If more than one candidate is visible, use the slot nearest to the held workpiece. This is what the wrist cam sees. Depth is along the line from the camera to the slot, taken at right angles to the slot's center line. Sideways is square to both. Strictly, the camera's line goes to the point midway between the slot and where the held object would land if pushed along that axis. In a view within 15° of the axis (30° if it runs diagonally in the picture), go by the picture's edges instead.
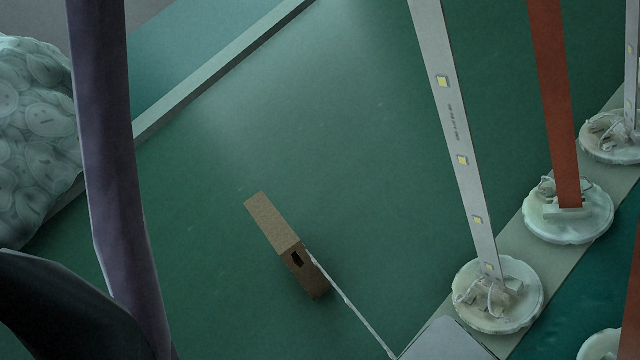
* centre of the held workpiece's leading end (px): [309, 254]
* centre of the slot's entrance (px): [296, 259]
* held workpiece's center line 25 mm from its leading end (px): [331, 284]
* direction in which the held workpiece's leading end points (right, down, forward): [-0.46, -0.47, 0.75]
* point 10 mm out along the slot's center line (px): [305, 271]

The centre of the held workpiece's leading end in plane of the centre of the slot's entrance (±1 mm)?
yes
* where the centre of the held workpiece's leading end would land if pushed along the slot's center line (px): [309, 254]

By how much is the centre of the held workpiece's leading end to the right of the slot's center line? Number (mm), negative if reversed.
+6.9

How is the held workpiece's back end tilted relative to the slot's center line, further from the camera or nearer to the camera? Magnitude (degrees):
0°
